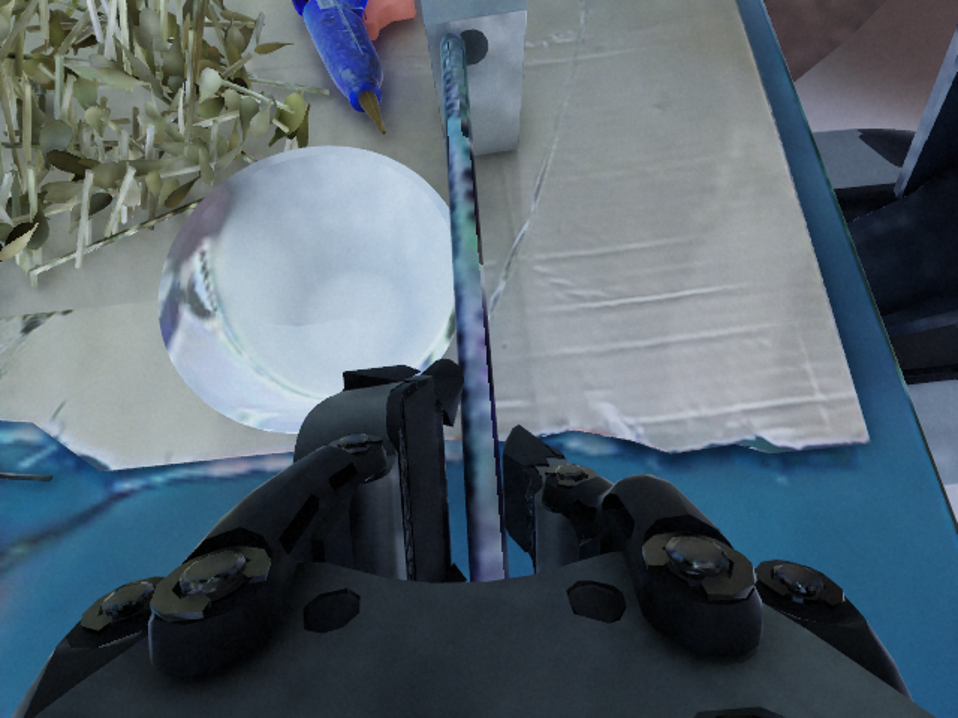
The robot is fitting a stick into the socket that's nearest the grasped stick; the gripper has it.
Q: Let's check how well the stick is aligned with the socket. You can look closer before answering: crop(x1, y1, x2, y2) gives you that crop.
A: crop(380, 0, 530, 150)
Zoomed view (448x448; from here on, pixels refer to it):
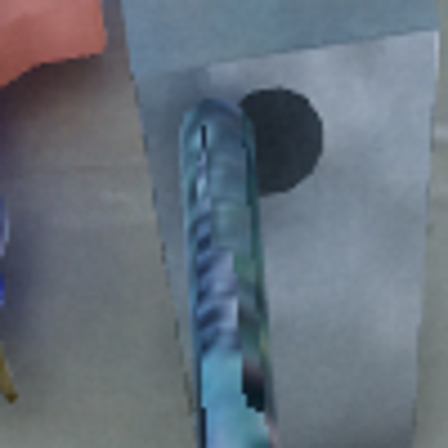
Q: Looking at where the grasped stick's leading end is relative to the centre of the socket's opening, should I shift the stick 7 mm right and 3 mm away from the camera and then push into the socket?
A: Not yet. Tilt the stick's back end 3.5° right and 2.7° away from the camera, pivoting on its leading end. Then make that move, and slide it straight in.
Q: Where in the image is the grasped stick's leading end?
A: [216, 137]
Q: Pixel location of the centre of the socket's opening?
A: [270, 143]
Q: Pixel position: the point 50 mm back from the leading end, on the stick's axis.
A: [237, 431]
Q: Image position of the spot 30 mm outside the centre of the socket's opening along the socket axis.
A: [299, 318]
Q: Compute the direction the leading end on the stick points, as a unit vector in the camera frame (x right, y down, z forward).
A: [-0.07, -0.96, 0.28]
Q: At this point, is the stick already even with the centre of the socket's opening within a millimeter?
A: yes
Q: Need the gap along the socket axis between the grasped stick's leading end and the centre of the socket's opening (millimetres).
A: 1 mm
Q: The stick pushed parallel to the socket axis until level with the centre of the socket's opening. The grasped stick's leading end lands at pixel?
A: [216, 133]
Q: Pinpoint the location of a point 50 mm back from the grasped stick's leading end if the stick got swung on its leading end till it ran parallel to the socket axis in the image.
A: [263, 441]
